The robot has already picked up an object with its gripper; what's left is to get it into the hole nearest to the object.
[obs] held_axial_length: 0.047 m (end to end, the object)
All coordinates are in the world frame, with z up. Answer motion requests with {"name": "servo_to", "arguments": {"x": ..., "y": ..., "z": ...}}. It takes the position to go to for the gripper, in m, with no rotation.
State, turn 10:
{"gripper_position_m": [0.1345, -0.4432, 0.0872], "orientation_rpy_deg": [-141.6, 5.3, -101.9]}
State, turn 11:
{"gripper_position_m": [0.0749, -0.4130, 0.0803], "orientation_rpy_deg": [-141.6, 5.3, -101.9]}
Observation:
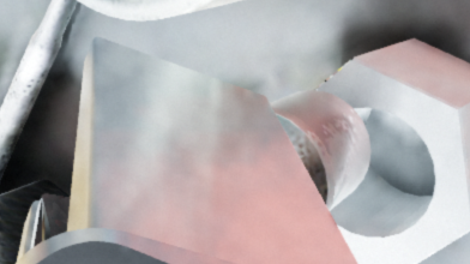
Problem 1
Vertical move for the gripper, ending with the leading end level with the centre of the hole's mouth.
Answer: {"name": "servo_to", "arguments": {"x": 0.0749, "y": -0.4130, "z": 0.0696}}

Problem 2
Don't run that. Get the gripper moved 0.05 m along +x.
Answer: {"name": "servo_to", "arguments": {"x": 0.1249, "y": -0.4130, "z": 0.0803}}

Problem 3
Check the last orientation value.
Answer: [-141.6, 5.3, -101.9]

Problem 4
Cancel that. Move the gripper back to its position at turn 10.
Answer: {"name": "servo_to", "arguments": {"x": 0.1345, "y": -0.4432, "z": 0.0872}}
